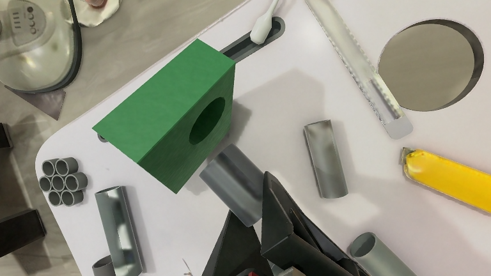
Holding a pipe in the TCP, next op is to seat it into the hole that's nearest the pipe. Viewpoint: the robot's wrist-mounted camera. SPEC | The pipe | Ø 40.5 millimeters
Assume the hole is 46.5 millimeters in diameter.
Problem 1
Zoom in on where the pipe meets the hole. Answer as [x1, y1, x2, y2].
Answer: [150, 70, 320, 240]
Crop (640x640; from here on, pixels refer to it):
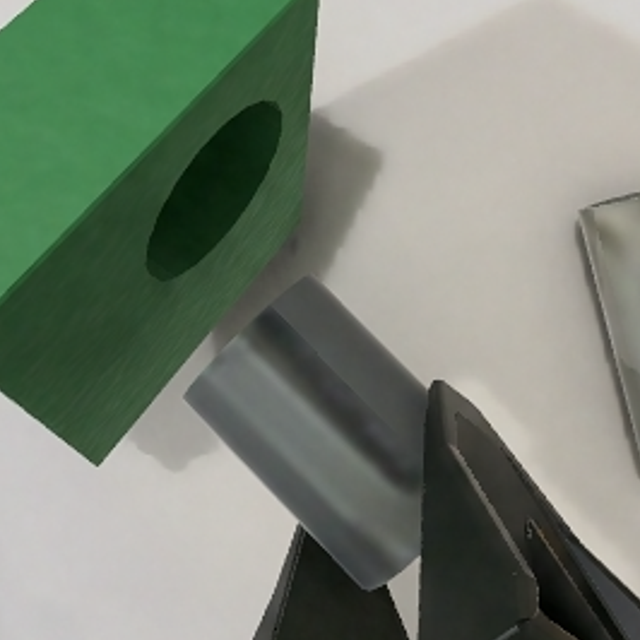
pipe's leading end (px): [249, 336]
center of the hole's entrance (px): [218, 193]
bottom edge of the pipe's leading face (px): [184, 400]
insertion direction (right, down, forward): [-0.82, -0.56, 0.15]
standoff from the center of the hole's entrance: 21.6 mm
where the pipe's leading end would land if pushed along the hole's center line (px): [175, 283]
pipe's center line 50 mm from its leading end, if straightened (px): [432, 466]
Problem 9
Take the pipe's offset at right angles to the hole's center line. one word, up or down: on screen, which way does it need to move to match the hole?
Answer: up
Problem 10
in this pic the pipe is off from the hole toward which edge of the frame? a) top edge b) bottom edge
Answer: b
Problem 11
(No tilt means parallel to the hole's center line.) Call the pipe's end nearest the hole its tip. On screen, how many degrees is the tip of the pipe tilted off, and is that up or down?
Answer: 10.2°, up
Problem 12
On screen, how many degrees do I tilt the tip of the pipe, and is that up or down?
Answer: 10.2°, down
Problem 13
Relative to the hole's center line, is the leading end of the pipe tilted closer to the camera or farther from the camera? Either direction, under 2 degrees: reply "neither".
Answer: closer
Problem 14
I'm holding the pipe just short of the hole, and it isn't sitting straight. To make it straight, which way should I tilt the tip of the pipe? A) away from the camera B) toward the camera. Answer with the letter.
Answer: A
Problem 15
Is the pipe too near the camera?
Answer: No
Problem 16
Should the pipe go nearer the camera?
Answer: Yes
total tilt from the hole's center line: 11.4 degrees
